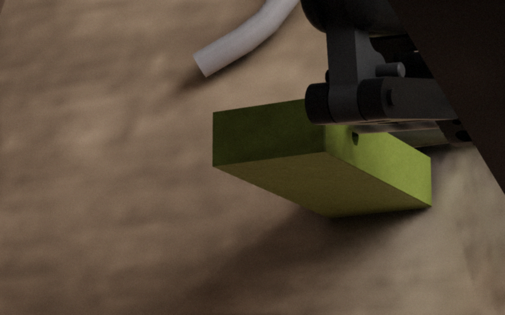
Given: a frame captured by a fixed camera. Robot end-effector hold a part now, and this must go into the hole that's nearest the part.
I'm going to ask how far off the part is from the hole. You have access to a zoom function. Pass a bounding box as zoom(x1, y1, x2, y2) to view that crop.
zoom(320, 80, 420, 180)
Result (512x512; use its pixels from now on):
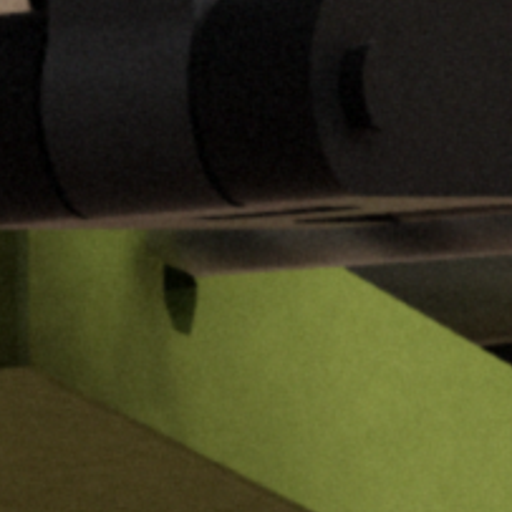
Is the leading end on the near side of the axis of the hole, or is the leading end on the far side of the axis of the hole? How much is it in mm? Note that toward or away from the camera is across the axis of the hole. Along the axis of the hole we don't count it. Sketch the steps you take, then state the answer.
Leading end at (151,243), hole at (180,293)
Gap along the axis ≈ 0.4 mm
Pushed straight in, it lands at (146,243)
Its miss has a component of 27.7 px to the near side
Scale that way ≈ 5.79 px/mm
Offset = 27.7 / 5.79 = 4.8 mm
So: Near side, 4.8 mm
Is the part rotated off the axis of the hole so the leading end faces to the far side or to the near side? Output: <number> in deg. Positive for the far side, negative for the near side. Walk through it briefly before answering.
If it were straight, the part would be seen about 66° from end-on
It's seen about 64° from end-on
Its back end leans 66 - 64 = 2° to the near side, so its leading end points to the far side
So: 2
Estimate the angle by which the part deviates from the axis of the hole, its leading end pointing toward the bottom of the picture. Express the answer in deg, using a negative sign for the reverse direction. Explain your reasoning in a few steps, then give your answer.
Leading end at (151,243)
20 mm back along its center line: (415,222)
If it were straight, that would be at (417,206)
The difference has a component of 15.9 px toward the bottom of the picture
At about 14.67 px/mm, that's 15.9 / 14.67 = 1.1 mm
Its back end leans asin(1.1 / 20) = 3° that way, so its leading end points toward the top of the picture
So: -3
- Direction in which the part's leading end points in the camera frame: [-0.87, 0.06, 0.48]
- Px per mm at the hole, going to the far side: 5.7
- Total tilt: 4 degrees
